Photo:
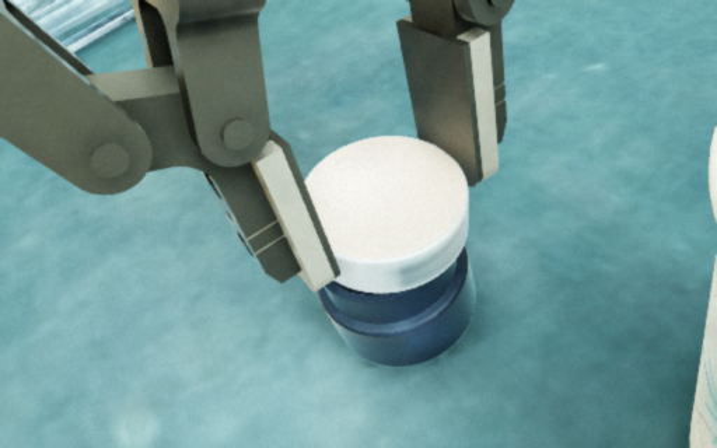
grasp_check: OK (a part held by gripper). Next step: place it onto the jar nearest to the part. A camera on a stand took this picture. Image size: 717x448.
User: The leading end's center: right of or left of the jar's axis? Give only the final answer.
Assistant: Right
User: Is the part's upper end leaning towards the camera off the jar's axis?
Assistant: Yes
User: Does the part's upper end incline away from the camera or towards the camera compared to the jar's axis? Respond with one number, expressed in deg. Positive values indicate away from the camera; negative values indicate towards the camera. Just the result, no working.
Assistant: -2.9
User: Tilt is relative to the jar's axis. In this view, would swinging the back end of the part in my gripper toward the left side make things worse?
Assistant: No
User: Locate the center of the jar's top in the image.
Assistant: x=379, y=240
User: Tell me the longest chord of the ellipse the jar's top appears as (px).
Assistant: 142 px
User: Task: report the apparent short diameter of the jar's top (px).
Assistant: 108 px
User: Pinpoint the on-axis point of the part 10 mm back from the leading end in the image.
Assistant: x=381, y=198
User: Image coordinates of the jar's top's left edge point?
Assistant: x=313, y=266
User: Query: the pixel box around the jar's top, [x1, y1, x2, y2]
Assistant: [312, 189, 449, 300]
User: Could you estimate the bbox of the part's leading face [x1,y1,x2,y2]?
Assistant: [308, 168, 468, 293]
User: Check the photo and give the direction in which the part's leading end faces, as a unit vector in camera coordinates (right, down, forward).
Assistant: [0.15, 0.63, 0.76]
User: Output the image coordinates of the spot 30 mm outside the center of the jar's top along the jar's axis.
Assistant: x=344, y=155
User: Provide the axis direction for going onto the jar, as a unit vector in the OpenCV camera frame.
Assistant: [0.28, 0.63, 0.73]
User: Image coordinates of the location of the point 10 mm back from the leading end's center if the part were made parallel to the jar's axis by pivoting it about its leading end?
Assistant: x=376, y=198
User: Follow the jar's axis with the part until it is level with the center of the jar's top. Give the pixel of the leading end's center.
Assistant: x=389, y=233
